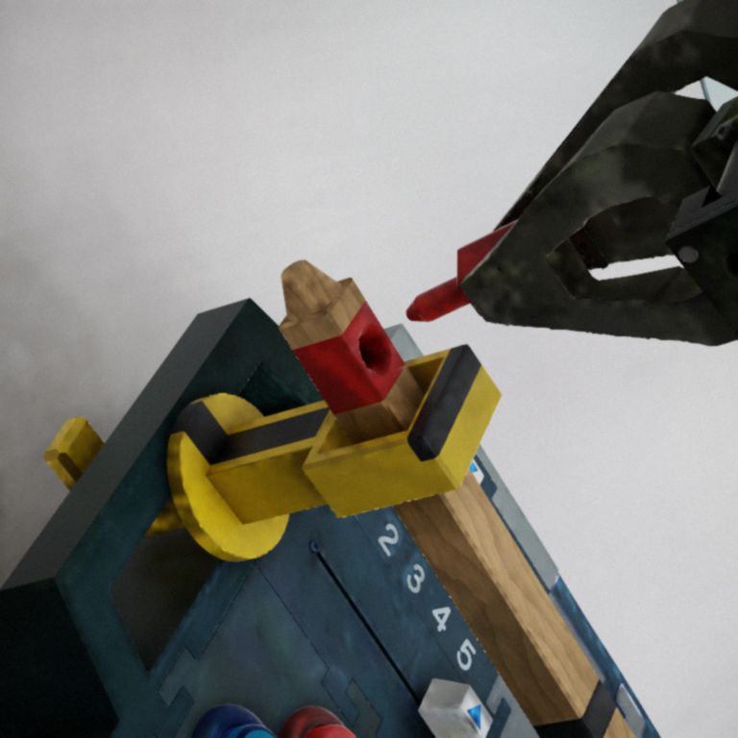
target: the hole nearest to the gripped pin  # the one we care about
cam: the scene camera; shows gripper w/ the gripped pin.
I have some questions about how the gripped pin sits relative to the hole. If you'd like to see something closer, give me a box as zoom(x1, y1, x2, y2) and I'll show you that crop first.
zoom(300, 200, 550, 450)
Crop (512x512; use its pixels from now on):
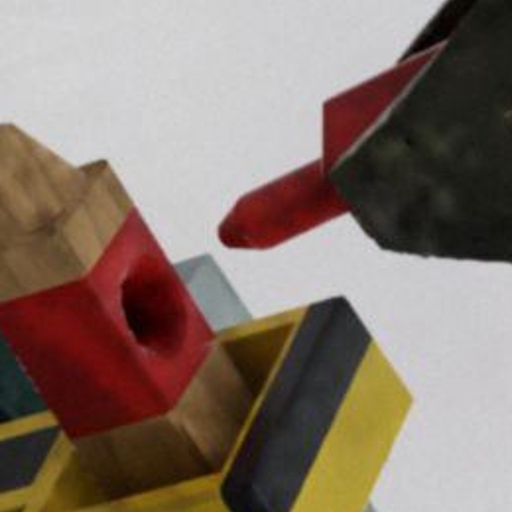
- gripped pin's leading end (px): (225, 236)
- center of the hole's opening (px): (154, 306)
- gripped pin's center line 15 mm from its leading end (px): (321, 191)
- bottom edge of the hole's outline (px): (168, 353)
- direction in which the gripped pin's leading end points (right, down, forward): [-0.71, 0.33, 0.62]
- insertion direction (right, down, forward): [-0.79, 0.23, 0.57]
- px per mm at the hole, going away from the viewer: 4.8
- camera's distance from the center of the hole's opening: 53.5 cm
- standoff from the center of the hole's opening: 14.5 mm
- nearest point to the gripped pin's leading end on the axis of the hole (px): (252, 277)
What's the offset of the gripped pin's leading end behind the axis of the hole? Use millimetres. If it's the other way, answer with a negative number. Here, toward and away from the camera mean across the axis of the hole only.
-3.0
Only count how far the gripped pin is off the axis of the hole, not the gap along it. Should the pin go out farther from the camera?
Yes
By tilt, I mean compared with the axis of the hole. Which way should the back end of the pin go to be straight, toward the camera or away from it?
Away from the camera, by 3.4°.
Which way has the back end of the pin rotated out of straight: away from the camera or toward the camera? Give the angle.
Toward the camera, 3.4°
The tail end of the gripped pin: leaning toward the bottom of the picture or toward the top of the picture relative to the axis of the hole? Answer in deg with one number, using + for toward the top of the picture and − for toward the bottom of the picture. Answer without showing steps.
6.7
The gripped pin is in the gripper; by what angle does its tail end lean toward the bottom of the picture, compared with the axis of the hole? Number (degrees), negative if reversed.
-6.7
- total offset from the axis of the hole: 6.2 mm
